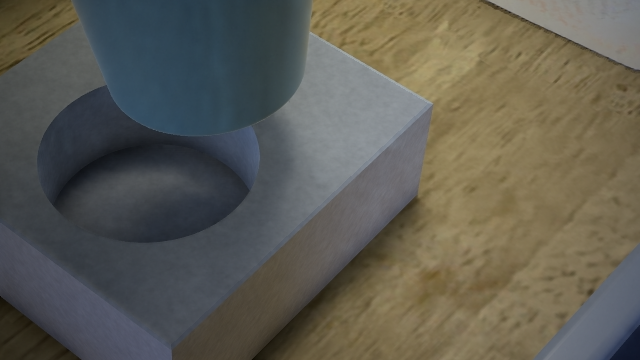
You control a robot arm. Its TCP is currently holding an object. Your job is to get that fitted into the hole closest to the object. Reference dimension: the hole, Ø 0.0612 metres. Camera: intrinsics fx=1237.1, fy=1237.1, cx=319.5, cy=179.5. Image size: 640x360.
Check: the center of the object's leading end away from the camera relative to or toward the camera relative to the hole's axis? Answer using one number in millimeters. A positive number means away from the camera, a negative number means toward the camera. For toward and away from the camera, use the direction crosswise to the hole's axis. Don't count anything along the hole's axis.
7.3

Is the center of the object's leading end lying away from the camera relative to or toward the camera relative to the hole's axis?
Away

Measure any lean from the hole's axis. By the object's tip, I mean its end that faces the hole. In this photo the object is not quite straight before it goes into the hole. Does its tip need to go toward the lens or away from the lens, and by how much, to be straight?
Away from the lens, 5°

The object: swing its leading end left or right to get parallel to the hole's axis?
Left

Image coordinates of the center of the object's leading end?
(207, 73)

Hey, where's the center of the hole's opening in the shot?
(149, 155)

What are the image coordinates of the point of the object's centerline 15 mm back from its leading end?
(201, 29)

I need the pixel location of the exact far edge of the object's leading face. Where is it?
(204, 15)

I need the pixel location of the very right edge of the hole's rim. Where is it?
(259, 150)

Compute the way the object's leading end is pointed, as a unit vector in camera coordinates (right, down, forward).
[0.05, 0.71, 0.70]

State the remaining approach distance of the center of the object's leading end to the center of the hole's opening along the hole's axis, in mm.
23.5 mm

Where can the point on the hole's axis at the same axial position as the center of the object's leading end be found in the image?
(144, 95)

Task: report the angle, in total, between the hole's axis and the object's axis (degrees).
8
